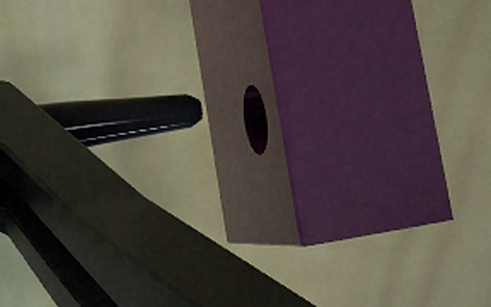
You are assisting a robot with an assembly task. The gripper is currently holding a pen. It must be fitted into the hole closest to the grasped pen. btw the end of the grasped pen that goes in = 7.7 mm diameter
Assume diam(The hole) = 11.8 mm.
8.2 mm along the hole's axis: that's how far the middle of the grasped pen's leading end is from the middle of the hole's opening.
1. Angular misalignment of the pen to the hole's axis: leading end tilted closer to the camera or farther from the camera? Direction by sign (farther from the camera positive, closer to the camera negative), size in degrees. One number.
0
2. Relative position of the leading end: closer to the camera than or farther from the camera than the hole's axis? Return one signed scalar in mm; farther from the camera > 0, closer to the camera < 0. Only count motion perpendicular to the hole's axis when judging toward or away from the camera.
4.0
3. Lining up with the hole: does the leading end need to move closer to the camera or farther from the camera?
closer
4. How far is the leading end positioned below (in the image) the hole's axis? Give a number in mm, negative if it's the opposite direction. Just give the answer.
-2.9
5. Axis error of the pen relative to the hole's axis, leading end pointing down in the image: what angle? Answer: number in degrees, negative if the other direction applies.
0
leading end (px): (199, 109)
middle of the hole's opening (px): (255, 119)
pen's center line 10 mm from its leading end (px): (141, 116)
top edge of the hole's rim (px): (250, 84)
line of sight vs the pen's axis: 75 degrees
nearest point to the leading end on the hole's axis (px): (208, 126)
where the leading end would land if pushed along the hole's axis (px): (245, 103)
